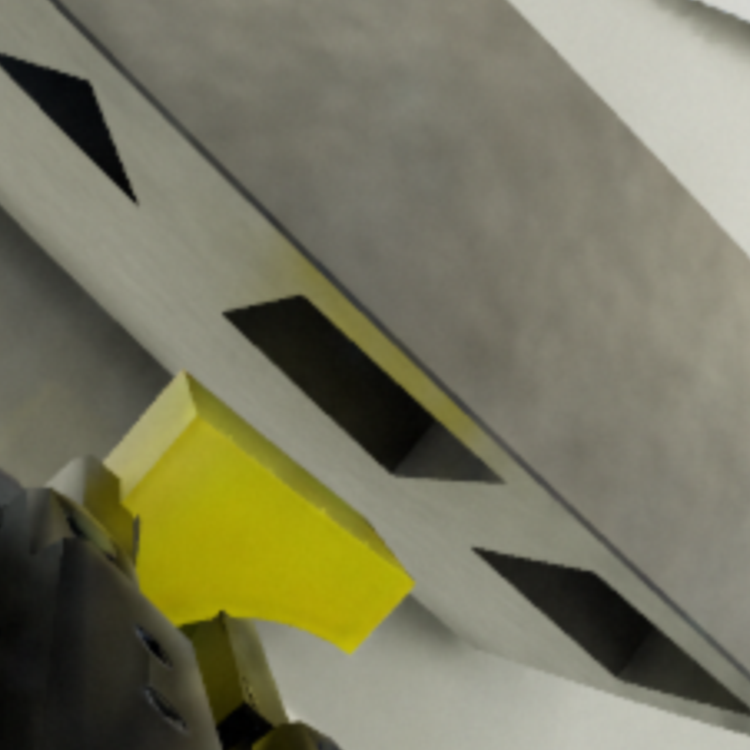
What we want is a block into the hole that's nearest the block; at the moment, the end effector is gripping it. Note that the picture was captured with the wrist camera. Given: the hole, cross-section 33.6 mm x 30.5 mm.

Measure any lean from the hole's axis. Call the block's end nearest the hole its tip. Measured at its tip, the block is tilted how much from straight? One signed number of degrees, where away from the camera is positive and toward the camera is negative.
-16°
